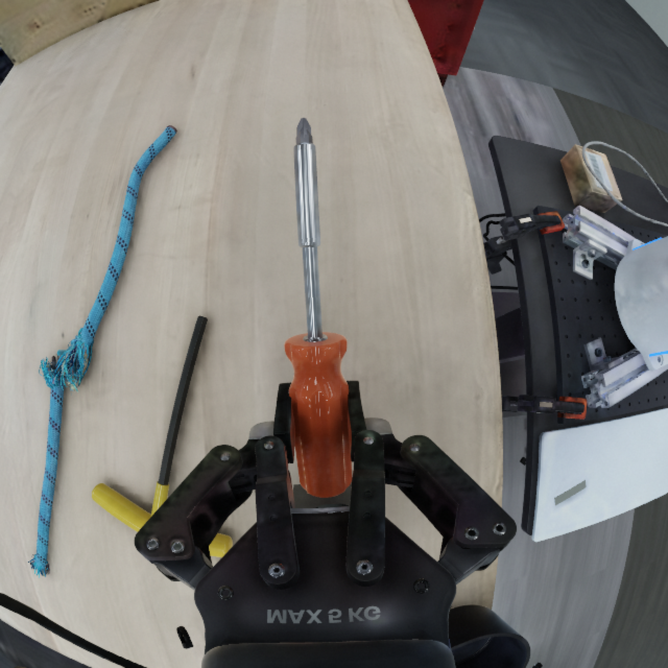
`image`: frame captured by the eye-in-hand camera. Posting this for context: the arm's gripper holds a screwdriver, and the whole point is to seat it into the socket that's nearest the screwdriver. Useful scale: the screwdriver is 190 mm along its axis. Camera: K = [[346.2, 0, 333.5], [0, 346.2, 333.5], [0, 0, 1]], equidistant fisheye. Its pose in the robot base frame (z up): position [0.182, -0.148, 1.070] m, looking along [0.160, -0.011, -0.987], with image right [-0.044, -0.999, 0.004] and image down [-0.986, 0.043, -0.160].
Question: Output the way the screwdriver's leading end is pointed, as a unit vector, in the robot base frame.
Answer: [-0.92, -0.01, -0.39]
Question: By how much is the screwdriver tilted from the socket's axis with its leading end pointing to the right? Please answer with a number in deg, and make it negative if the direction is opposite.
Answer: -1
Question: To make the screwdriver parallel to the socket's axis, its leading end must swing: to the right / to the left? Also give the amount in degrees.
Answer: Right, 1°
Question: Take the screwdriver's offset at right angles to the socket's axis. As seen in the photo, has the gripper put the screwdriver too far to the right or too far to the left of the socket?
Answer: It has put it too far to the left.
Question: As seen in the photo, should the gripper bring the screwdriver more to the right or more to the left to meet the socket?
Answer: It should bring it more to the right.
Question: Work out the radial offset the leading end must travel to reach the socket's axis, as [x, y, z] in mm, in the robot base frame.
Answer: [-7.9, -2.6, 18.3]
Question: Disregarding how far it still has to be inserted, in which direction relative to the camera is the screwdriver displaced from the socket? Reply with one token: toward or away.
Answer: away
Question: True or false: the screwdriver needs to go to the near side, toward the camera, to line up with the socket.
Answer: True
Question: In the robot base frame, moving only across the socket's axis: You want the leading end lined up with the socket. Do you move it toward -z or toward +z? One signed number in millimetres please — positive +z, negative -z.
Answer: 18.3
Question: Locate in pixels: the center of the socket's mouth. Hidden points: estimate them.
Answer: (332, 521)
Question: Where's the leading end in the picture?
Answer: (326, 484)
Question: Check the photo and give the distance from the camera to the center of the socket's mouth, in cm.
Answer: 19.4 cm
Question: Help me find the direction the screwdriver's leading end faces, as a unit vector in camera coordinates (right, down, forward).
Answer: [0.05, 0.97, 0.24]
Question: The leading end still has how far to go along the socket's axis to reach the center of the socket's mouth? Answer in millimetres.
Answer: 10.8 mm
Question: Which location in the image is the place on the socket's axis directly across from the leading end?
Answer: (331, 507)
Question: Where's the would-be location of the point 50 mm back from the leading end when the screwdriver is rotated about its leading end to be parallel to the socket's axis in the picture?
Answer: (318, 407)
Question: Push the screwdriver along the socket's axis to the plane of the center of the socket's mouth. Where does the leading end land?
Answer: (327, 498)
